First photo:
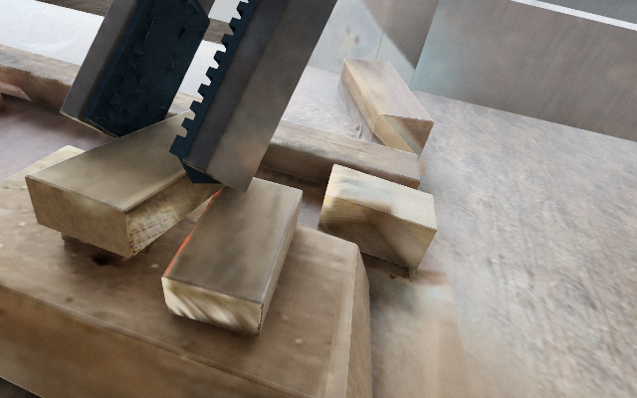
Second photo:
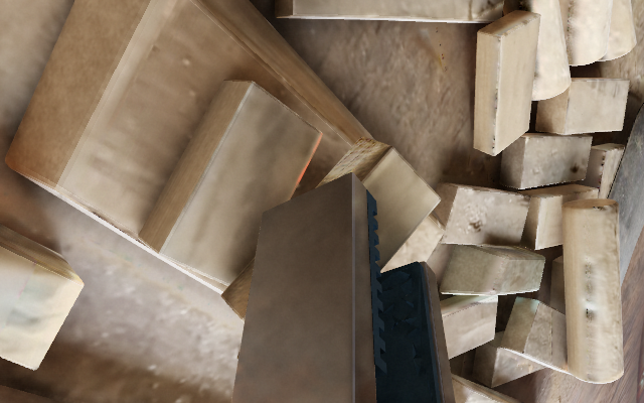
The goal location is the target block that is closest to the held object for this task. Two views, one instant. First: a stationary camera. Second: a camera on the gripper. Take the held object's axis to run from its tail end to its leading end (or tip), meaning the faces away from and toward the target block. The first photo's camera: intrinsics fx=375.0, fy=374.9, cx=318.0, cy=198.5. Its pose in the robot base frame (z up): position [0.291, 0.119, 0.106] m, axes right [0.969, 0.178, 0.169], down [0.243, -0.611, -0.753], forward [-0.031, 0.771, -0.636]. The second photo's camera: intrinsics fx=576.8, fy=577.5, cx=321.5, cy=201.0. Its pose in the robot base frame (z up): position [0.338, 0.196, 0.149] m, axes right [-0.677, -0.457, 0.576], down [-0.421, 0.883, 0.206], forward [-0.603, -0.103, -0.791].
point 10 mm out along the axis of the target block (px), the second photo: [269, 199]
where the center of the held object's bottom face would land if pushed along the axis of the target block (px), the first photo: [169, 204]
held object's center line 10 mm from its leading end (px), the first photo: [166, 156]
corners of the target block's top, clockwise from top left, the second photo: [252, 78], [327, 133], [243, 294], [155, 256]
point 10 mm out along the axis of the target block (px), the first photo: [244, 198]
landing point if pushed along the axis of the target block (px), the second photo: [308, 230]
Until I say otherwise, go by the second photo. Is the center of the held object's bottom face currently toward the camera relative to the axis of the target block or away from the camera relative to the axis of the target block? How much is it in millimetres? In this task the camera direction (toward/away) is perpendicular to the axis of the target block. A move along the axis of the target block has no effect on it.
away, 21.1 mm
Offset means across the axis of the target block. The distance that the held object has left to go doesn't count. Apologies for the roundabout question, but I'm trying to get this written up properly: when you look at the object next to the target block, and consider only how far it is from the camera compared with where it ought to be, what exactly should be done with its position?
Move it closer to the camera
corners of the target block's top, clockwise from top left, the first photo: [228, 169], [304, 188], [263, 306], [156, 278]
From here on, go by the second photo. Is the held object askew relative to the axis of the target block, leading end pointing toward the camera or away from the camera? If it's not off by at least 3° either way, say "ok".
ok
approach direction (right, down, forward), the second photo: [-0.58, -0.21, 0.79]
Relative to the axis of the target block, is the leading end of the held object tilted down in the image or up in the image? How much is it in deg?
up, 5.9°
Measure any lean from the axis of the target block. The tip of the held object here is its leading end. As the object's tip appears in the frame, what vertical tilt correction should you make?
Tip tilted down
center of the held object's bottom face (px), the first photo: [167, 189]
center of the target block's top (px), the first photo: [243, 226]
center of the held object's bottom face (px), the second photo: [320, 236]
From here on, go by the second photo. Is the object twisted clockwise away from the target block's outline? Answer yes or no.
Yes
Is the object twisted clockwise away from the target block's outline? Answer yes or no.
Yes
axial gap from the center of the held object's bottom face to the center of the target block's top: 5.3 mm
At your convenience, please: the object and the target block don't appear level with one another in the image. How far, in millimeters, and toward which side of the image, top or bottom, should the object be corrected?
Toward the top, 3.2 mm
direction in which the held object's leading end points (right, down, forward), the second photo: [-0.52, -0.29, 0.80]
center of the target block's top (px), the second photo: [247, 190]
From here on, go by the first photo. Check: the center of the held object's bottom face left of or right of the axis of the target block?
left
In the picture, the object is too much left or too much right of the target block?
Too much left
